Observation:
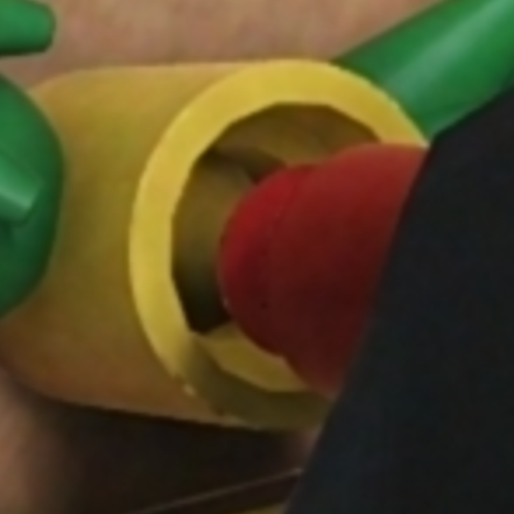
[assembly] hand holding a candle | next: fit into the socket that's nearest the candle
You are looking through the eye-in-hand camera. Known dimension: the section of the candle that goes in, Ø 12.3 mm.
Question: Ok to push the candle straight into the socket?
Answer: Not yet. Tilt the candle's tail end 3° toward the top of the picture, pivoting on its leading end. Shift the candle 2.8 mm away from the viewer. Then guide it straight in.

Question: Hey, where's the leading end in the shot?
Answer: (294, 260)

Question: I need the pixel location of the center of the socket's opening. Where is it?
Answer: (298, 246)

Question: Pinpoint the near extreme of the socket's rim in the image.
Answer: (170, 239)

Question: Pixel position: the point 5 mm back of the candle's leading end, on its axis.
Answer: (334, 267)

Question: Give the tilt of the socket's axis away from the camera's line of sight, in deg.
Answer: 31°

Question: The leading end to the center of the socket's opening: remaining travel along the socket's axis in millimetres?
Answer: 4.3 mm

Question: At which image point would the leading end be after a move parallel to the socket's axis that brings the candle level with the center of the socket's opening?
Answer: (259, 258)

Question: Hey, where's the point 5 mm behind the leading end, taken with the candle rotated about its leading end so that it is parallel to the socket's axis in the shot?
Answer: (335, 262)
